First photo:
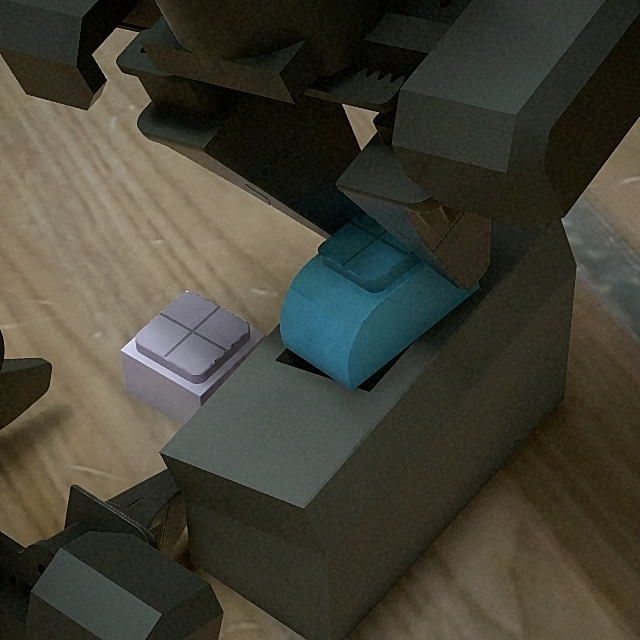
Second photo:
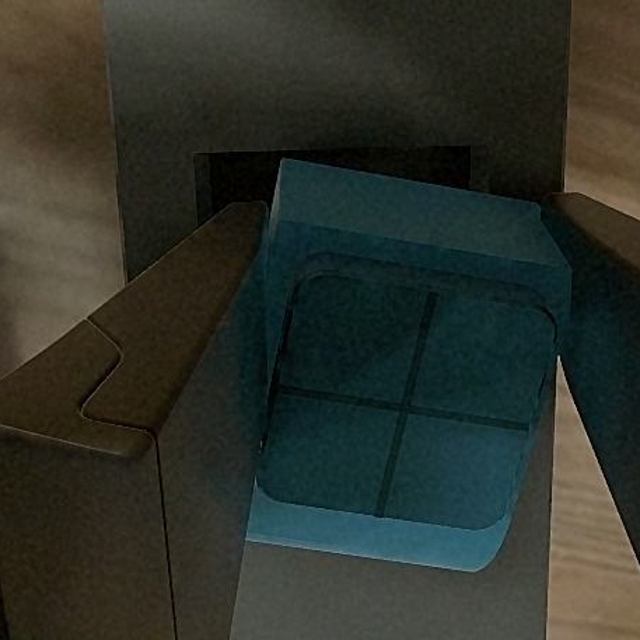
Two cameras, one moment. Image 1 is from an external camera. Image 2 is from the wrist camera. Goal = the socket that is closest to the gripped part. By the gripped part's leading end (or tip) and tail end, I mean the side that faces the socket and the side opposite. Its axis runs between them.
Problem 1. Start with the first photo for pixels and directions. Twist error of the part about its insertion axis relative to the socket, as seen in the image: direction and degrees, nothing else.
clockwise 12.6°

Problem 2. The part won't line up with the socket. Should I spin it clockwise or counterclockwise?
Spin it 12.6° counterclockwise.

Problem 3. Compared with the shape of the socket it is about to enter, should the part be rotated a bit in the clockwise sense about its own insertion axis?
No

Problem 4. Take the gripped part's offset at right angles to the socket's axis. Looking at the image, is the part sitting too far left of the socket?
No

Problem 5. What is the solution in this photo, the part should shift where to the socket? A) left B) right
A

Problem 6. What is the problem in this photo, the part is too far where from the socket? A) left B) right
B

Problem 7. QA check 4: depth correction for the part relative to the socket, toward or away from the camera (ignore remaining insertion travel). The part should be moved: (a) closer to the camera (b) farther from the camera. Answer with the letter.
b

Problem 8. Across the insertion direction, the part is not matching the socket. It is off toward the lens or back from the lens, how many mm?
Toward the lens, 3.2 mm.

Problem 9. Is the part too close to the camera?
Yes.

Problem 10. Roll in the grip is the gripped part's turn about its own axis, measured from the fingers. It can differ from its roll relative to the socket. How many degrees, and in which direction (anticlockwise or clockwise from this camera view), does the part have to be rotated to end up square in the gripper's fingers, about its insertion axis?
12.4°, anticlockwise

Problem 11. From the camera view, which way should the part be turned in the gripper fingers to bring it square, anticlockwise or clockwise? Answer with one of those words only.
anticlockwise

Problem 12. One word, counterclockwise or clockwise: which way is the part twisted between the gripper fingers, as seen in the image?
clockwise
